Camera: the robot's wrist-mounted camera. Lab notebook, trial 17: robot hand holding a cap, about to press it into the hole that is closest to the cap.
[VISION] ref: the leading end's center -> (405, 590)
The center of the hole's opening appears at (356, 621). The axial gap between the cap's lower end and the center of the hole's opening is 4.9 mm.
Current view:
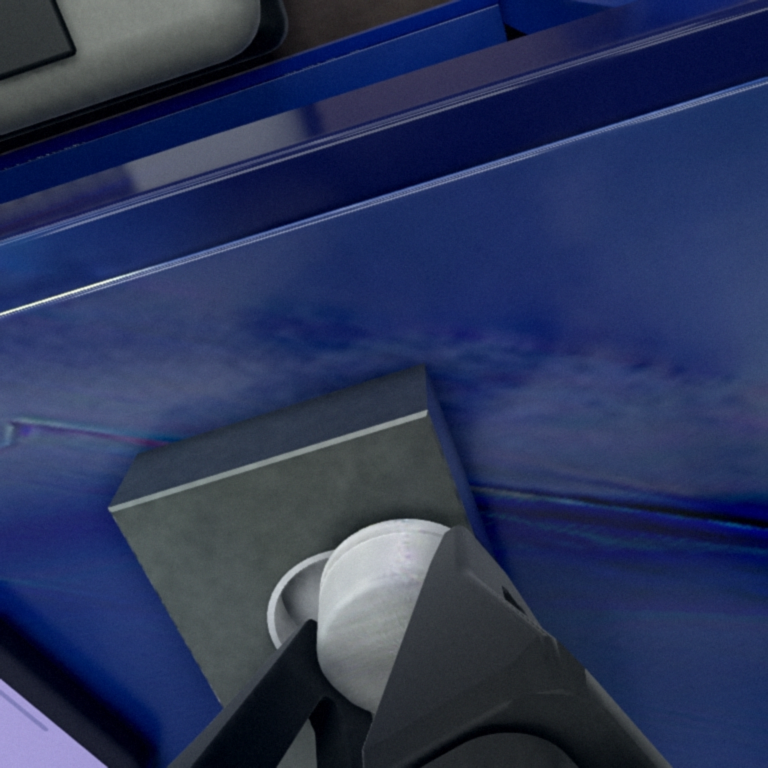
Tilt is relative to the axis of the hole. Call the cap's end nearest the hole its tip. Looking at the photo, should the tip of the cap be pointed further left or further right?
It should be pointed further right.
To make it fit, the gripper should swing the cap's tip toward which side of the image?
Right
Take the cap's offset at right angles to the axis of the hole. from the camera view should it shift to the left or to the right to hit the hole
to the left
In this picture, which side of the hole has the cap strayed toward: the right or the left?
It has strayed toward the right.
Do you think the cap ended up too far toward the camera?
Yes
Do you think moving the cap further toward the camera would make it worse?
Yes
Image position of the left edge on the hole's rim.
(274, 619)
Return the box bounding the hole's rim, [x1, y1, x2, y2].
[274, 554, 438, 684]
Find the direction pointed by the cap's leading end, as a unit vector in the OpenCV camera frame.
[-0.01, -0.43, 0.90]
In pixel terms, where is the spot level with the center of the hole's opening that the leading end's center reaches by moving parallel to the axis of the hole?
(405, 573)
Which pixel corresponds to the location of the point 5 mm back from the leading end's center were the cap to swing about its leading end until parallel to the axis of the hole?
(405, 608)
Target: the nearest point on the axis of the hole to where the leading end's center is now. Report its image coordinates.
(355, 639)
